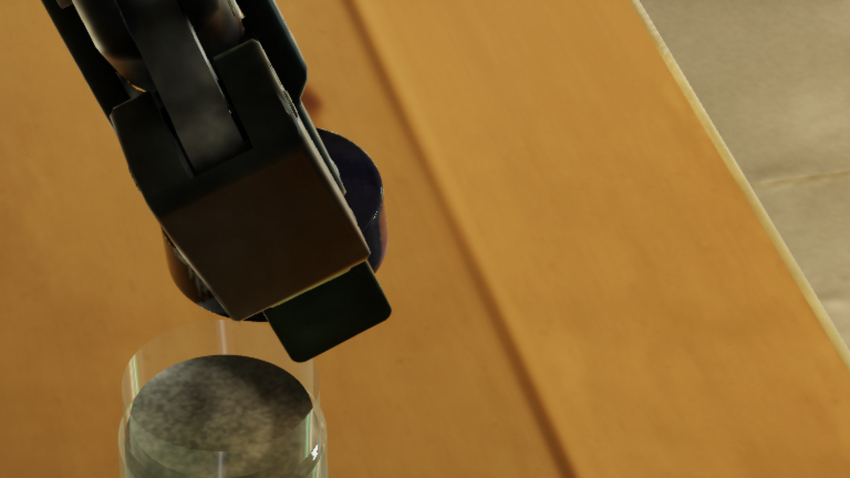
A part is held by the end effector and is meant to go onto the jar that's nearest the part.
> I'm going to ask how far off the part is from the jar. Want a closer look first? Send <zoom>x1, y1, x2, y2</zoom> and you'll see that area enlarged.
<zoom>60, 18, 520, 478</zoom>
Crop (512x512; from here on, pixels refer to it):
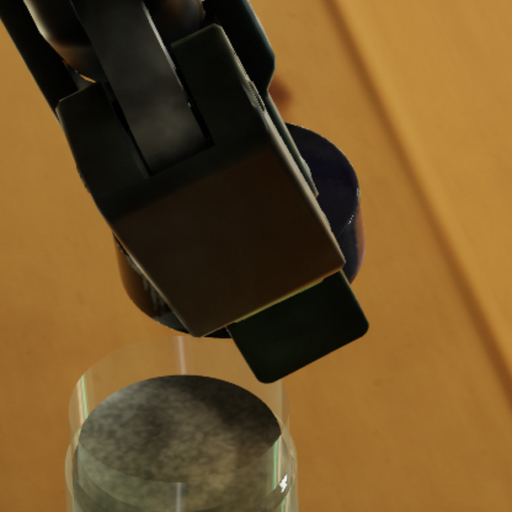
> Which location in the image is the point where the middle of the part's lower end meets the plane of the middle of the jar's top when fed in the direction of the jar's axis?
(244, 368)
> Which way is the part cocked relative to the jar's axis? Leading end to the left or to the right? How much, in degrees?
6 degrees right
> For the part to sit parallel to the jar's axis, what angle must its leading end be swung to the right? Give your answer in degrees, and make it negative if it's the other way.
-6
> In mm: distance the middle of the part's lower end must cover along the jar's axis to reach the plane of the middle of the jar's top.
27.6 mm
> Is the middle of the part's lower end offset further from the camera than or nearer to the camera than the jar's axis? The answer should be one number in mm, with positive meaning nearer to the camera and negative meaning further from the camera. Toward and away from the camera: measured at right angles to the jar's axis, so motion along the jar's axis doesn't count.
-19.5
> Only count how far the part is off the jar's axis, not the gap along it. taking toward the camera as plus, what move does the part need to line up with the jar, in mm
+19.5 mm
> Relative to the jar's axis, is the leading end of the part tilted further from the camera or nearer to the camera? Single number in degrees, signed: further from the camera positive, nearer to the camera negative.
+4
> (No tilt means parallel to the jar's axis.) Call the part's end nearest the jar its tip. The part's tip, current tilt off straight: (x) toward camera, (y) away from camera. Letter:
y
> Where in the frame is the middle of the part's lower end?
(242, 252)
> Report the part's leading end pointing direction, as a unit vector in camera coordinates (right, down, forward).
[0.08, 0.73, 0.68]
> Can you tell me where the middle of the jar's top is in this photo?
(180, 441)
